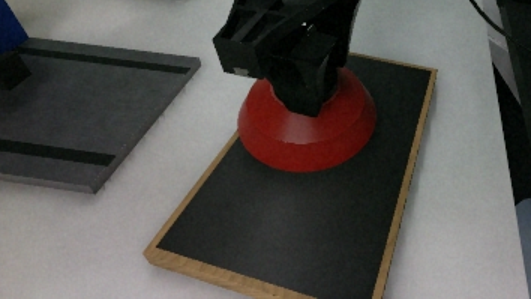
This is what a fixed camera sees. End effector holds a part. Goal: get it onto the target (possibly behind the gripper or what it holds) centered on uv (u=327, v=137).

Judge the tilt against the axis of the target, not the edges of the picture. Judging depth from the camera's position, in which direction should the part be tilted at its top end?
Away from the camera's position
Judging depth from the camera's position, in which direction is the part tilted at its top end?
Toward the camera's position
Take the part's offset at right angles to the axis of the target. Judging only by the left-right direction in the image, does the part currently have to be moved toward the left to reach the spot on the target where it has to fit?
No
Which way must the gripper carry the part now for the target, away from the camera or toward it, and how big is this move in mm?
Toward the camera, 15.5 mm.
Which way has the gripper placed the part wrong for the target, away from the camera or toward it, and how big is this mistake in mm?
Away from the camera, 15.5 mm.
